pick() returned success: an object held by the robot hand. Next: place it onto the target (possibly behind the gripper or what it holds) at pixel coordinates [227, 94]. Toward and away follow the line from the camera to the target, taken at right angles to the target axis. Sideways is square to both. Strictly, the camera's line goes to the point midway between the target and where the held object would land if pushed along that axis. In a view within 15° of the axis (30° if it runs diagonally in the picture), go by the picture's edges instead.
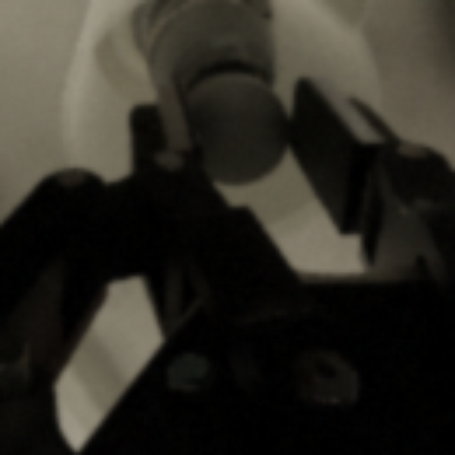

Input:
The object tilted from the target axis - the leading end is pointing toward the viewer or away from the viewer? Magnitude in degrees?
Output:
Away, 13°
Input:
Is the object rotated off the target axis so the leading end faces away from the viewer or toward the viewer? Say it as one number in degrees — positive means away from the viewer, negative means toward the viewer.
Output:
13
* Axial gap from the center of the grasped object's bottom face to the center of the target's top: 9.2 mm
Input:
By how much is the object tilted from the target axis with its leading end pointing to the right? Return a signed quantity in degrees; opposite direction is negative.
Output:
-6
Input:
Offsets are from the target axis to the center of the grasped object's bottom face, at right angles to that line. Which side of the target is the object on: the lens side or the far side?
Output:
the far side
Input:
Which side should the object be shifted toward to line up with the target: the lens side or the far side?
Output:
the lens side
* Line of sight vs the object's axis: 18°
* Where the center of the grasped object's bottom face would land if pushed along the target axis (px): [223, 112]
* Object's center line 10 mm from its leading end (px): [238, 136]
